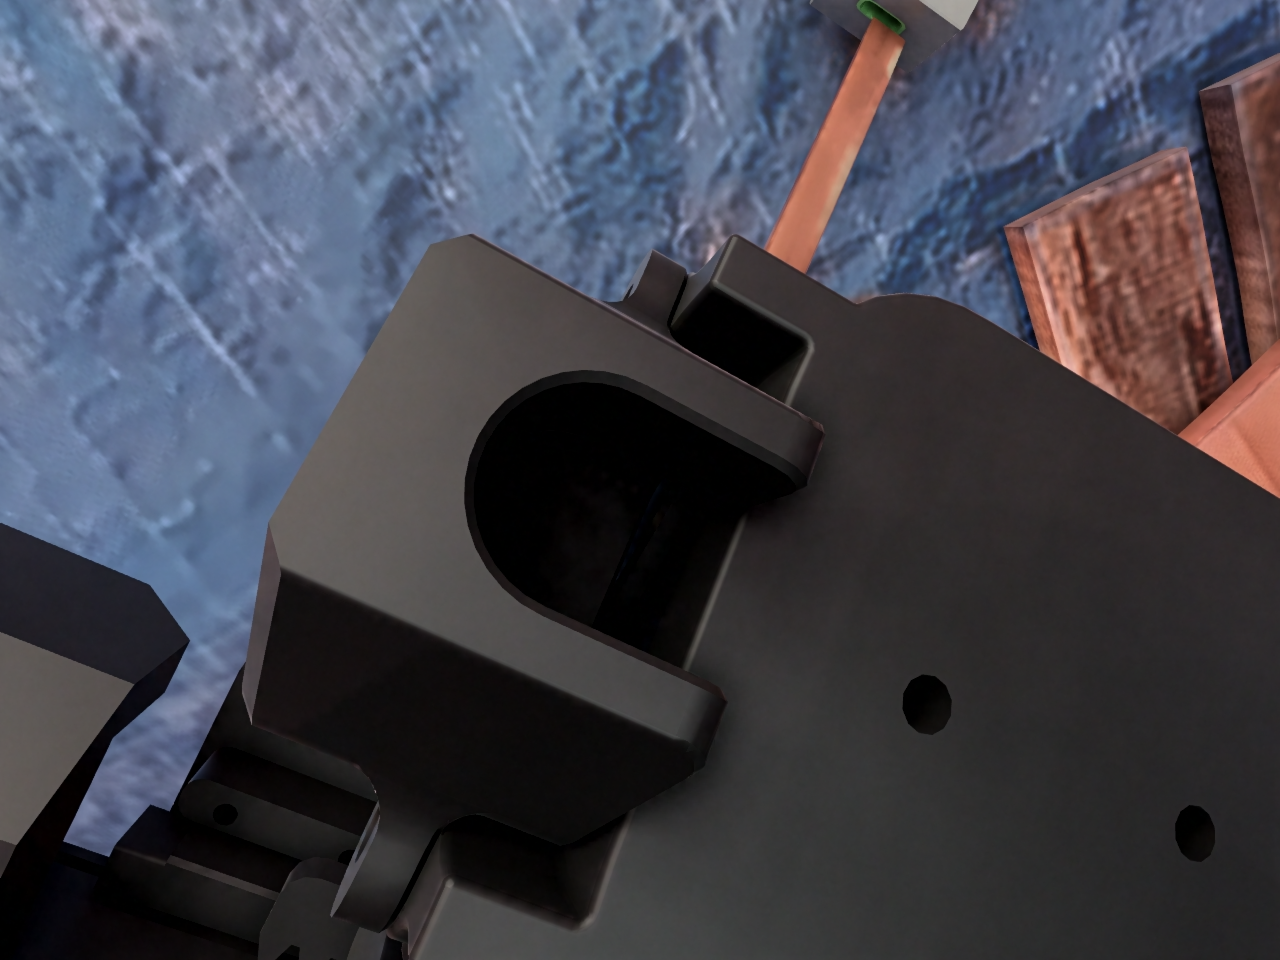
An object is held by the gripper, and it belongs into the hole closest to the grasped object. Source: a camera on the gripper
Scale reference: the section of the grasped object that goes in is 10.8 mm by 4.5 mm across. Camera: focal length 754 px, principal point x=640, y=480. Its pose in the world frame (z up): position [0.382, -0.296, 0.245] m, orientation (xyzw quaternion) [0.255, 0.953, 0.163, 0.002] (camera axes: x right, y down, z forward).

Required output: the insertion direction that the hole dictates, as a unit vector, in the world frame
[-0.84, -0.50, -0.21]
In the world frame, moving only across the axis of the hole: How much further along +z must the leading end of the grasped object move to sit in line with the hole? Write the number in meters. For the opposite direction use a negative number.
-0.0014
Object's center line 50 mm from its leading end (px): x=815, y=186
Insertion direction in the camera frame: [0.47, -0.88, -0.03]
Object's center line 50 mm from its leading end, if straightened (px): x=795, y=205
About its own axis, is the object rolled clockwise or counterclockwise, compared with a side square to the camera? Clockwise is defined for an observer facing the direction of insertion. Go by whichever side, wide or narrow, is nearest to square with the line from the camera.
Clockwise
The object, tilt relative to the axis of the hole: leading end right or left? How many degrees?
Left, 2°
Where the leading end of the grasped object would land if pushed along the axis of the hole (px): x=893, y=21
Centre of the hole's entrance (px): x=880, y=16
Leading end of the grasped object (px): x=889, y=29
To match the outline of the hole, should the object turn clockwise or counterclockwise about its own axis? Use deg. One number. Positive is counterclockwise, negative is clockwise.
2
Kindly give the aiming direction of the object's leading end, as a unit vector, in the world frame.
[-0.78, -0.45, -0.44]
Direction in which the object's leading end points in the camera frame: [0.42, -0.88, 0.22]
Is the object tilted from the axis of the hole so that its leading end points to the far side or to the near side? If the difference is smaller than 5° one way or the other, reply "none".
Far side
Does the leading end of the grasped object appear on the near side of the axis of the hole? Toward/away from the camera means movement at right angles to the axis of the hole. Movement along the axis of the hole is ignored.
Yes
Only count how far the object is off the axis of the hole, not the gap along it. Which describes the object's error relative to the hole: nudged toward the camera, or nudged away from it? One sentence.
It's nudged toward the camera.
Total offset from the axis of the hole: 0.0035 m
